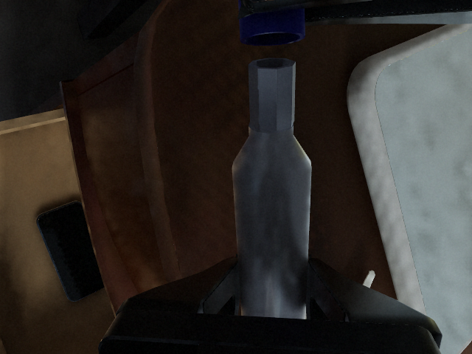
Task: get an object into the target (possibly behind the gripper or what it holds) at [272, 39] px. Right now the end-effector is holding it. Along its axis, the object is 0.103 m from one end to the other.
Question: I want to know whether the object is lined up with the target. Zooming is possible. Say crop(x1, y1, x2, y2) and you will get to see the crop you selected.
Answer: crop(160, 0, 390, 230)
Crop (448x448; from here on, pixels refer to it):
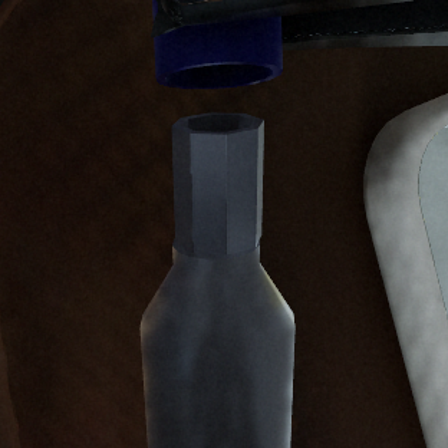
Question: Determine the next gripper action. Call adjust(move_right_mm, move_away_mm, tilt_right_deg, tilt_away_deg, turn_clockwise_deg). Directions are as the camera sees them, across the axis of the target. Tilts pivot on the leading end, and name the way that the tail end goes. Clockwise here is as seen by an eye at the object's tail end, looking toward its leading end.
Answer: adjust(0.3, -4.5, 1, -22, 0)
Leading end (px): (218, 122)
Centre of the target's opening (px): (218, 76)
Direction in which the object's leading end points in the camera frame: [-0.05, -0.87, -0.48]
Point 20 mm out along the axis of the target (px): (223, 218)
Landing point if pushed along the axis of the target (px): (216, 82)
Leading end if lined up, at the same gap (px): (219, 118)
